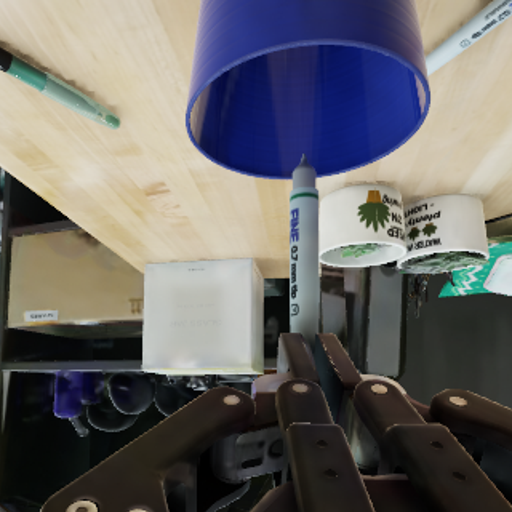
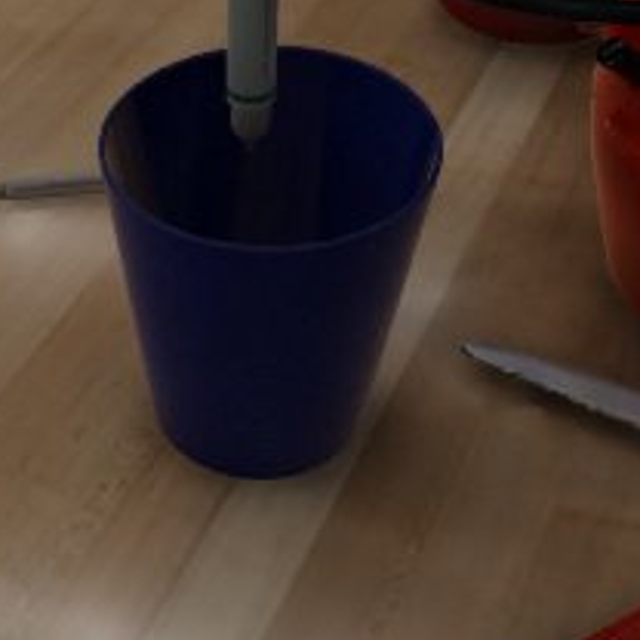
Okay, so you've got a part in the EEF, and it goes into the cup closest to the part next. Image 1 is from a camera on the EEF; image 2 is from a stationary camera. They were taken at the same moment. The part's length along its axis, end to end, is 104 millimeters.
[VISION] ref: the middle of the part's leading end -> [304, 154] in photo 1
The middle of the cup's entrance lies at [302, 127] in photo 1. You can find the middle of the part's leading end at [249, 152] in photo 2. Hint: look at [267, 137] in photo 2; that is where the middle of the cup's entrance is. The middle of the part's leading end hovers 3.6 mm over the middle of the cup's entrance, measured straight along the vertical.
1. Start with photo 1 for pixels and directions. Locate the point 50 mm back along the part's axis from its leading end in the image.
[304, 286]

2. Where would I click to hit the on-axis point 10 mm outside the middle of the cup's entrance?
[302, 154]

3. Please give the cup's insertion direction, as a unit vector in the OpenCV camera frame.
[0.01, -0.99, 0.10]

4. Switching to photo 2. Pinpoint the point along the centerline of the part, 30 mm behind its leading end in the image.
[252, 38]

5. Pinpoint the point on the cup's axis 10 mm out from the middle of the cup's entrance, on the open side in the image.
[269, 102]

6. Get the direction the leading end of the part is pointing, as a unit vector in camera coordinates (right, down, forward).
[0.07, 0.70, 0.71]

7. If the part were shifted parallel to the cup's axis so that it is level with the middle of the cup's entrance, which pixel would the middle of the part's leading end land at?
[249, 164]

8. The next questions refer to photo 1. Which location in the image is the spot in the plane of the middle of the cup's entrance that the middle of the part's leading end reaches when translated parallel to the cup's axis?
[304, 144]

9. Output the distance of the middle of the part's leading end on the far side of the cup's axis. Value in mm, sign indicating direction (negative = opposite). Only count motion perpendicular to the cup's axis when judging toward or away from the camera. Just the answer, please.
11.6
